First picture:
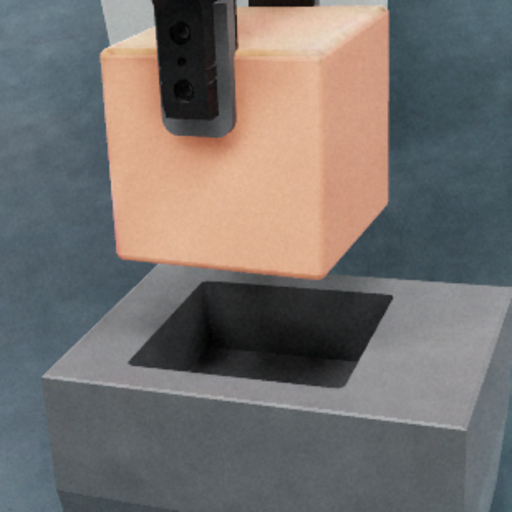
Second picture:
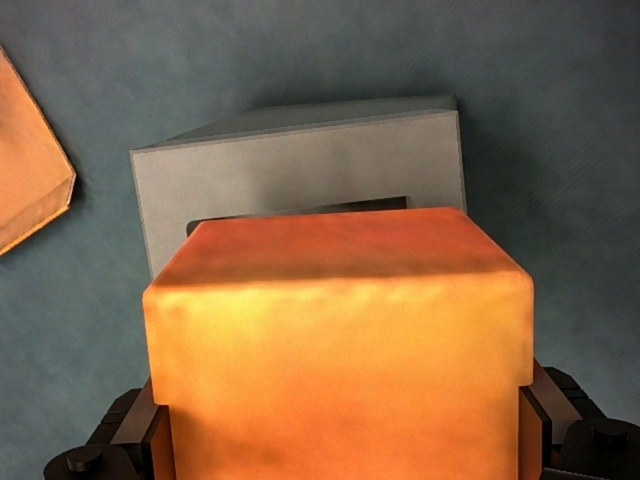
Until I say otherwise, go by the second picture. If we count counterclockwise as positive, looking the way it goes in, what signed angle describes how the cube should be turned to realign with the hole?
3.5°
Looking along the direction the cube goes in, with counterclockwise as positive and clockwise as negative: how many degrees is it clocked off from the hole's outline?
-3.5°
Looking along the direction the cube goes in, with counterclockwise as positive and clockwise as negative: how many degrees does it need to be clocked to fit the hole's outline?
3.5°
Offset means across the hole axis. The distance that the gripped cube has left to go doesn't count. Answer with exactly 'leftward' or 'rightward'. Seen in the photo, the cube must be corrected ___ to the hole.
leftward
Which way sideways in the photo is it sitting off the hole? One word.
right
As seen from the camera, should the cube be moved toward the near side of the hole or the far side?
far
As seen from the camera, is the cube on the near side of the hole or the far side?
near
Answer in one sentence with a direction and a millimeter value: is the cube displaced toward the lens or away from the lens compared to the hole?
It is displaced 4.4 mm toward the lens.
